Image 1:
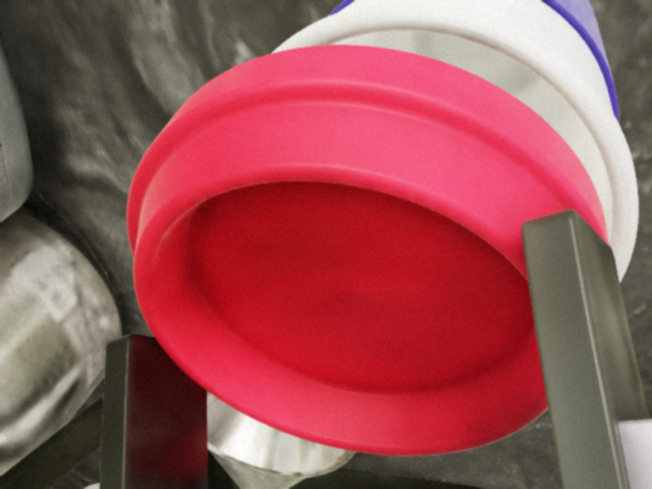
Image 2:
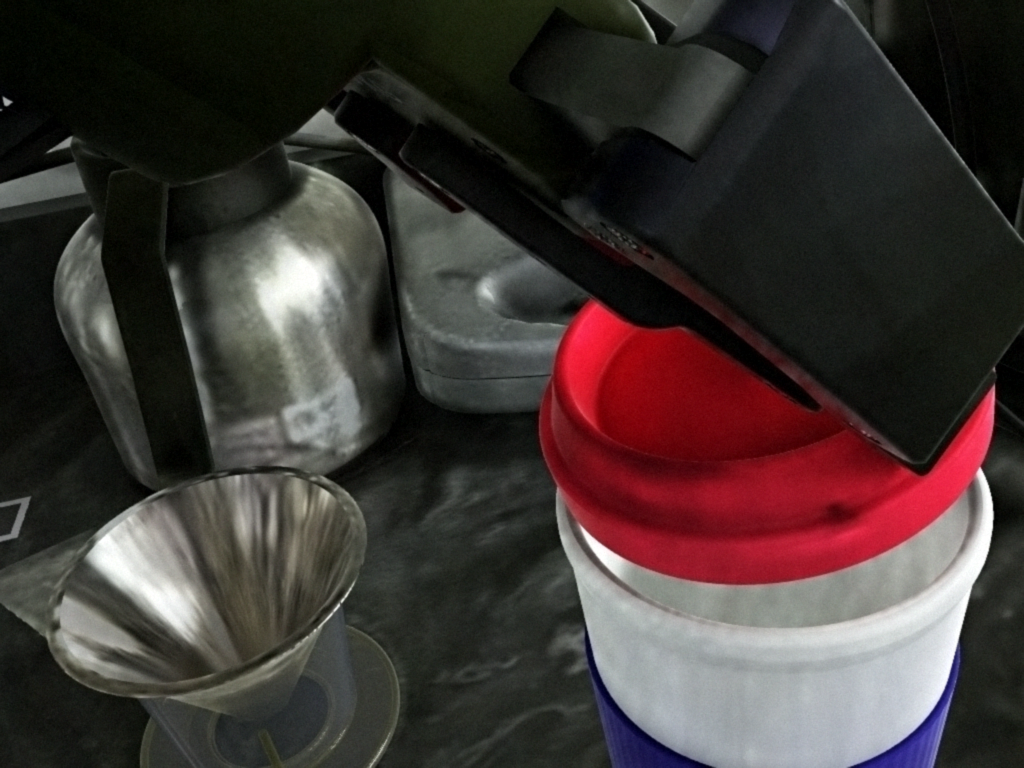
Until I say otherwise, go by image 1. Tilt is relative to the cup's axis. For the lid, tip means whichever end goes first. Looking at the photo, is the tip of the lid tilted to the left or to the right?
To the left.

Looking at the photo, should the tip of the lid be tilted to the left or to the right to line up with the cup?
To the right.

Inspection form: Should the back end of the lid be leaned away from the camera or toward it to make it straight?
The back end should be leaned 8° toward the camera.

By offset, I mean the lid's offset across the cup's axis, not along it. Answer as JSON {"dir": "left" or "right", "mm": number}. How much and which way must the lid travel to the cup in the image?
{"dir": "right", "mm": 5.9}

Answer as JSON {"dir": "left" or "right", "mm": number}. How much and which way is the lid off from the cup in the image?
{"dir": "left", "mm": 5.9}

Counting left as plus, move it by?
-5.9 mm
